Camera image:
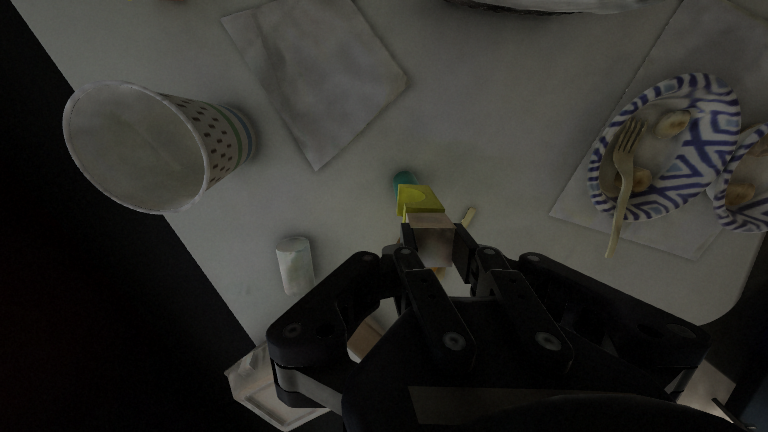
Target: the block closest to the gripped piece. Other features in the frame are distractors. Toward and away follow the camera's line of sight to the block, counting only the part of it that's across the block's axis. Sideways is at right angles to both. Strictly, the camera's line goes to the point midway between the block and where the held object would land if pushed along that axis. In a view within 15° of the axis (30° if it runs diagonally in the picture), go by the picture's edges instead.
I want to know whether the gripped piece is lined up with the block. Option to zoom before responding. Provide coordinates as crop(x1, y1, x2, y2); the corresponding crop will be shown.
crop(370, 190, 470, 290)
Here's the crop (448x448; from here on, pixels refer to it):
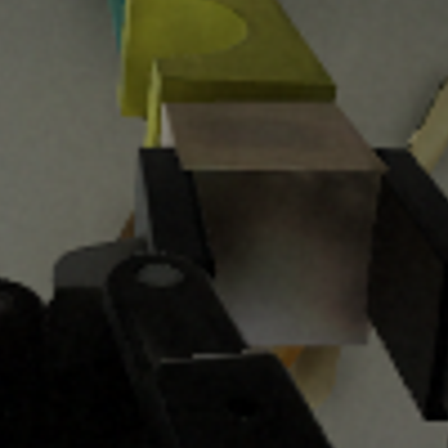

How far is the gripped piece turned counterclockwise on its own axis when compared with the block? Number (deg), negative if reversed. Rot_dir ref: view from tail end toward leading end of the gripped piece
2.8

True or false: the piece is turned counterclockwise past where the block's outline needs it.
True

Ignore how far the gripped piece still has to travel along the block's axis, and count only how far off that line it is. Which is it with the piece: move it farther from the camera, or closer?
Move it closer to the camera, 1.5 mm.

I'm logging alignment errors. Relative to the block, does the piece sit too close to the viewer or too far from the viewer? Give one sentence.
It sits too far from the viewer.

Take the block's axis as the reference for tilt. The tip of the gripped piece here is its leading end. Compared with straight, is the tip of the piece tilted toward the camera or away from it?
The tip is tilted 4.4° away from the camera.

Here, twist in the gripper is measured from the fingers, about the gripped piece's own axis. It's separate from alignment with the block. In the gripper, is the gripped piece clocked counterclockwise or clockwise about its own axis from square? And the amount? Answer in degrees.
counterclockwise, 0.3°

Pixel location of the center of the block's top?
(238, 161)

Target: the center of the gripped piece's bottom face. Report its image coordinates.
(244, 182)

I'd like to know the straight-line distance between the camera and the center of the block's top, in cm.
18.9 cm

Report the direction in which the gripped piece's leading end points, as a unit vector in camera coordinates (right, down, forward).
[-0.02, -0.33, 0.94]

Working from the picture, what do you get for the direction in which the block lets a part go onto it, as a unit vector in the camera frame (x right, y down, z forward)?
[-0.03, -0.40, 0.91]

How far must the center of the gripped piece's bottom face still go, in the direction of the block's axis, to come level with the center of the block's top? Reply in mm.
4.6 mm

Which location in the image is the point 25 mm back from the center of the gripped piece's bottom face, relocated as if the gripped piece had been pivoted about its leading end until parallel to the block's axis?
(276, 261)

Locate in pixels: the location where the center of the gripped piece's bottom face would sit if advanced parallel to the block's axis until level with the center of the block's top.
(239, 170)

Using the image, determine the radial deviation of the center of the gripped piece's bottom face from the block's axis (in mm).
1.6 mm
